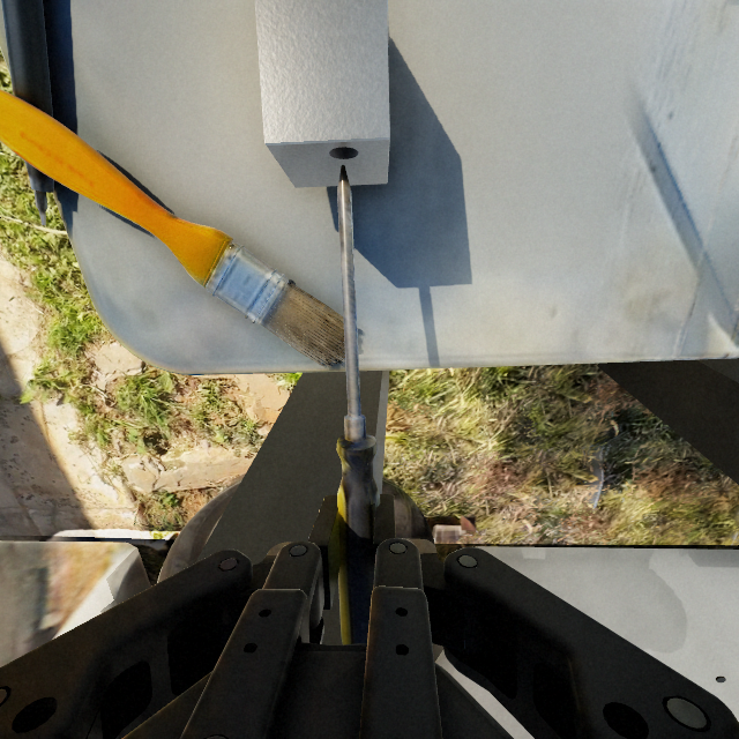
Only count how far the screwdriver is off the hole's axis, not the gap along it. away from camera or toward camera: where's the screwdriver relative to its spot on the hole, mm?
away from camera, 6 mm
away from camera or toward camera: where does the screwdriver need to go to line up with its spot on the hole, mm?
toward camera, 6 mm
